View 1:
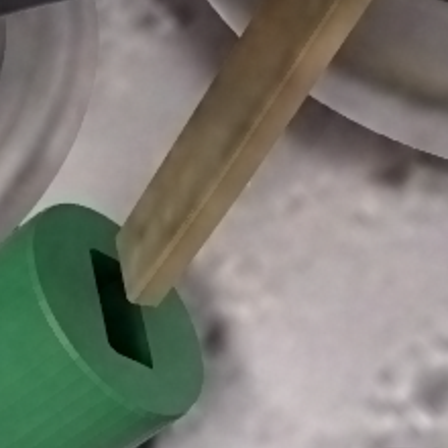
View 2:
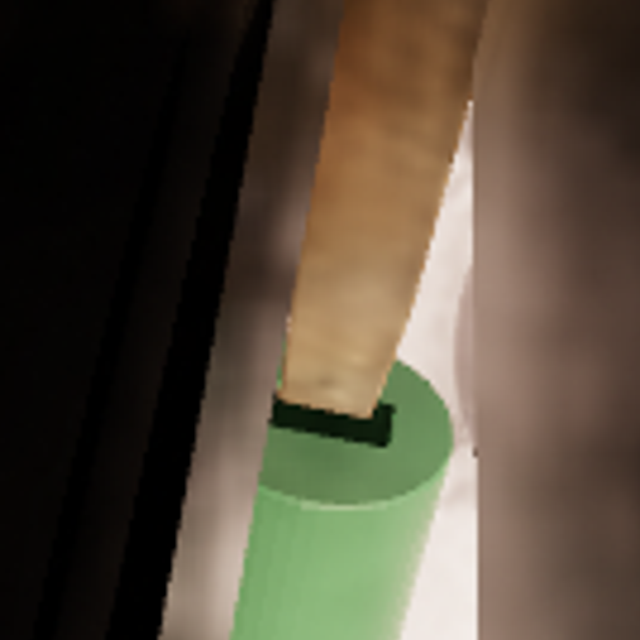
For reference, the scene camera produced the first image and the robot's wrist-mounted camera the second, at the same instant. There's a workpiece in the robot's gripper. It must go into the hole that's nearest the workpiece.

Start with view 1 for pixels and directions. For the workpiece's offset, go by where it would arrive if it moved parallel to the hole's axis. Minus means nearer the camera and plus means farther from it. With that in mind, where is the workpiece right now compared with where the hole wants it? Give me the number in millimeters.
-1.8 mm

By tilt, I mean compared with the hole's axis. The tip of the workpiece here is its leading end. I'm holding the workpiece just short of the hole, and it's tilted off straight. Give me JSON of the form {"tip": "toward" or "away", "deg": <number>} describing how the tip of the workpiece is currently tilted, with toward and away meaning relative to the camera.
{"tip": "away", "deg": 17}

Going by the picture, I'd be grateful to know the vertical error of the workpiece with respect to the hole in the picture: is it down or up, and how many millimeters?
Up, 1.9 mm

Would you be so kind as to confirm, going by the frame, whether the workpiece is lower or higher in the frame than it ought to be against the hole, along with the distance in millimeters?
Higher, 1.9 mm

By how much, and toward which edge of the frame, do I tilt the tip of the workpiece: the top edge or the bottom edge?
15° toward the top edge
